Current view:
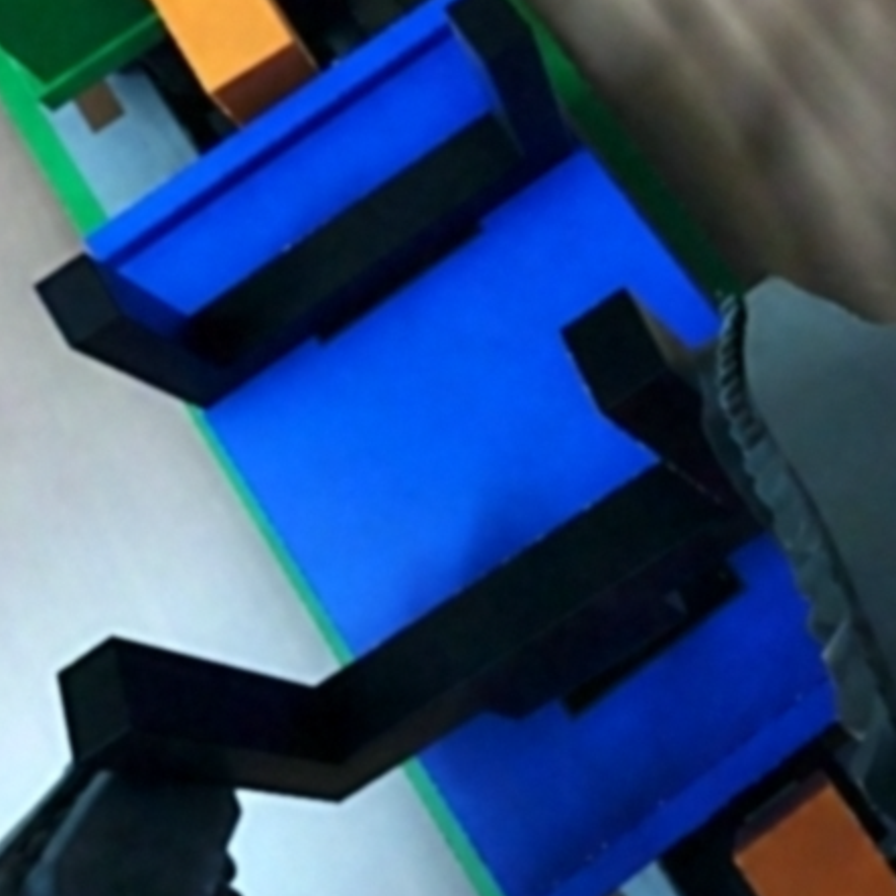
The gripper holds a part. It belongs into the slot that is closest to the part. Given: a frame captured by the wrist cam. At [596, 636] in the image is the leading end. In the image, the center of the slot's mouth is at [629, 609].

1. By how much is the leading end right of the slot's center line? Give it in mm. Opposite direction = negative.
-1.8
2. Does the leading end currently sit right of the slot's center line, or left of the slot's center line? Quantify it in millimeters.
Left, 1.8 mm
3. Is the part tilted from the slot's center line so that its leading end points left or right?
Right
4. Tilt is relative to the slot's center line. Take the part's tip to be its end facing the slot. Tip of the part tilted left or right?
Right
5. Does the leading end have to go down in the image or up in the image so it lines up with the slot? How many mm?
Up, 3.3 mm
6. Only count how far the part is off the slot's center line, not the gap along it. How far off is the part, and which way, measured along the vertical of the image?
3.3 mm toward the bottom
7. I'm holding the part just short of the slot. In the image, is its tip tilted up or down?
Down
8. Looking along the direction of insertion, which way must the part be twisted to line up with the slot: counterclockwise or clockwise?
counterclockwise
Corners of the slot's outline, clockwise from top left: [524, 632], [682, 513], [735, 586], [575, 707]
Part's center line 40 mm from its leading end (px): [365, 539]
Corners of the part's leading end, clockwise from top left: [504, 654], [662, 553], [694, 618], [530, 721]
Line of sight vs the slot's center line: 5.3°
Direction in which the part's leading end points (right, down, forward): [0.42, 0.41, 0.81]
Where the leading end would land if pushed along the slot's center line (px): [612, 640]
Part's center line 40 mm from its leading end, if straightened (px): [536, 625]
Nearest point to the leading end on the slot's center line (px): [615, 602]
